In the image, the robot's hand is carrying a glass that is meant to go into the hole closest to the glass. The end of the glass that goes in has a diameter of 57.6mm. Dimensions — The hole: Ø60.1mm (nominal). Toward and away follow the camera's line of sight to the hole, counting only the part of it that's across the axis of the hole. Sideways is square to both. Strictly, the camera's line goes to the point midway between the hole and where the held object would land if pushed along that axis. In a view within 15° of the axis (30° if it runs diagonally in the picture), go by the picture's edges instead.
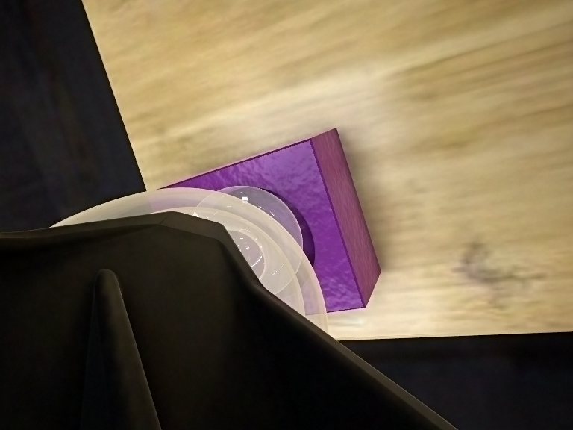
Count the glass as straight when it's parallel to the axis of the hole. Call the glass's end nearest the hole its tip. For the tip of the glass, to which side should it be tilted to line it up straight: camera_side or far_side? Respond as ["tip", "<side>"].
["tip", "camera_side"]
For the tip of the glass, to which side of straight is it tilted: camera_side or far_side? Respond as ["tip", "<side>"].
["tip", "far_side"]
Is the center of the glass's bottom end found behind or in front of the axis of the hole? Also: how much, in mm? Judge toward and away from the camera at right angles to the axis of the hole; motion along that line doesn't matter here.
0 mm
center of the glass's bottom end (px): [244, 243]
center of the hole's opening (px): [258, 245]
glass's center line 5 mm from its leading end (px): [242, 246]
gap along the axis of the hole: 8 mm
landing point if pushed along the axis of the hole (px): [251, 237]
